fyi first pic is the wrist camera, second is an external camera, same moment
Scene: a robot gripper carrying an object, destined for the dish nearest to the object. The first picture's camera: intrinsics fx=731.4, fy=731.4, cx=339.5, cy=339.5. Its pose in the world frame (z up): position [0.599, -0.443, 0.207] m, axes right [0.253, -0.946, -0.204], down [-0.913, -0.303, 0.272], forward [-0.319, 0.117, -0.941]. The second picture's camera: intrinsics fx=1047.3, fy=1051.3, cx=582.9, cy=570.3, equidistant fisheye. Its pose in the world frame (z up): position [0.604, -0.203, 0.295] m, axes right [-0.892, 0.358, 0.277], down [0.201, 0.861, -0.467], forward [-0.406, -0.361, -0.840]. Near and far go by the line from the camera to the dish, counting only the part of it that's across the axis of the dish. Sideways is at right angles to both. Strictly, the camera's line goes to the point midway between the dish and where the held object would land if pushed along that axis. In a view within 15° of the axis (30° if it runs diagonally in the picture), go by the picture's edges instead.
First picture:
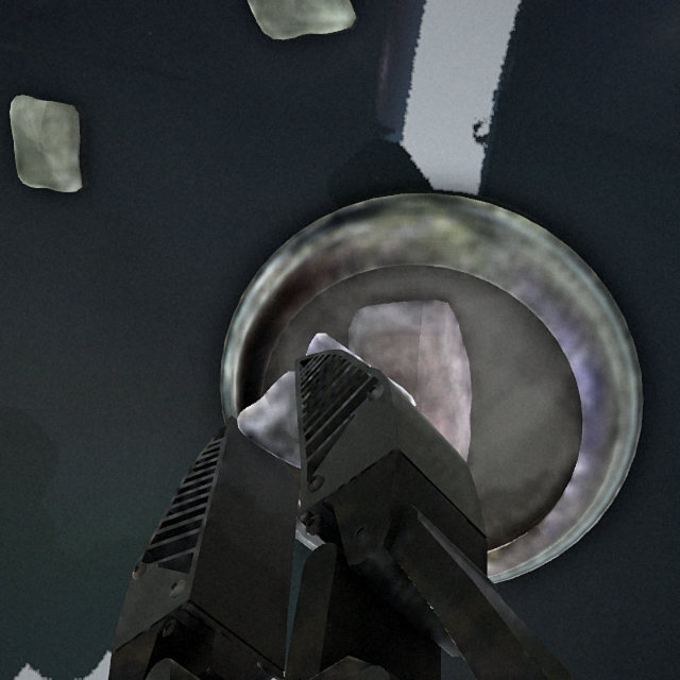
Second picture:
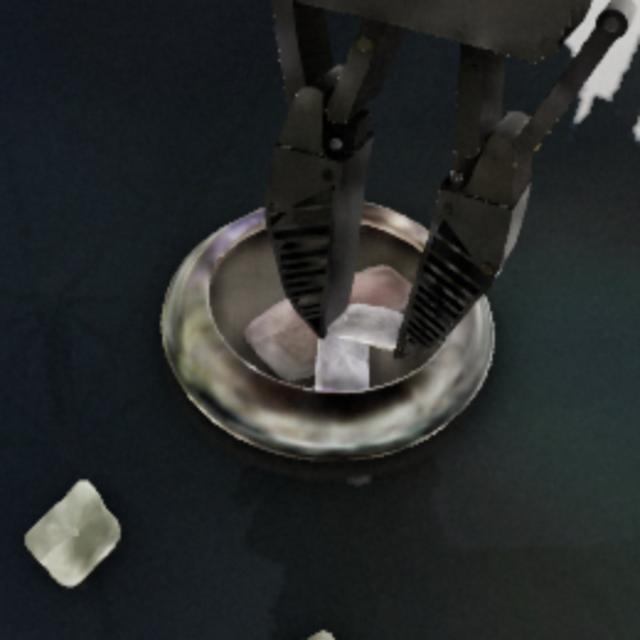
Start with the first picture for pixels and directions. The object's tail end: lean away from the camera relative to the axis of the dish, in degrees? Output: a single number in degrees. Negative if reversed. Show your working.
Leading end at (300, 423)
10 mm back along its center line: (303, 448)
If it were straight, that would be at (289, 438)
The difference has a component of 5.1 px away from the camera
At about 3.52 px/mm, that's 5.1 / 3.52 = 1.4 mm
Its tail end leans asin(1.4 / 10) = 8° that way, so its leading end points towards the camera
Answer: 8
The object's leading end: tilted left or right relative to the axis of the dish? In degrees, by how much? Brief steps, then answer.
Leading end at (300, 423)
10 mm back along its center line: (303, 448)
If it were straight, that would be at (289, 438)
The difference has a component of 16.4 px right
At about 3.94 px/mm, that's 16.4 / 3.94 = 4.2 mm
Its tail end leans asin(4.2 / 10) = 25° that way, so its leading end points left
Answer: Left, 25°
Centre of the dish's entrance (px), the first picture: (414, 424)
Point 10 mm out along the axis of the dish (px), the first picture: (409, 439)
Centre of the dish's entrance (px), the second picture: (333, 290)
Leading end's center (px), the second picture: (371, 329)
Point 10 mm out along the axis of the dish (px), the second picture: (335, 271)
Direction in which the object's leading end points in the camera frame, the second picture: [-0.29, 0.80, 0.53]
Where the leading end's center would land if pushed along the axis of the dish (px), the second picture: (367, 350)
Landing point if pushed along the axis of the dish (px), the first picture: (310, 408)
